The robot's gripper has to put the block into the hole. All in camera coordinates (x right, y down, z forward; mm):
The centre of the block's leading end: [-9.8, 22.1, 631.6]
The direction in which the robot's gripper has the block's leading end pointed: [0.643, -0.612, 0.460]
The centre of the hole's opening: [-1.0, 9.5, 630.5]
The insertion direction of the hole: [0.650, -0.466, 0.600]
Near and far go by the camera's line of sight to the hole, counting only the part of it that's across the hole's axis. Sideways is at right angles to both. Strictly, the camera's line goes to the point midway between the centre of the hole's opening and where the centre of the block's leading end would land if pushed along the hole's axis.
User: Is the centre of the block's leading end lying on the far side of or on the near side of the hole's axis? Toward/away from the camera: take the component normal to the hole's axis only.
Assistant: Far side
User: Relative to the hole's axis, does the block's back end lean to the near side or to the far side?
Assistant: Far side
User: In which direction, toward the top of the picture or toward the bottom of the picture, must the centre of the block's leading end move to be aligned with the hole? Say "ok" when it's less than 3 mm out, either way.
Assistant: Up
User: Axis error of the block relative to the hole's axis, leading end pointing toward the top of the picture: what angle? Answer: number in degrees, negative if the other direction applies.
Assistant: 7
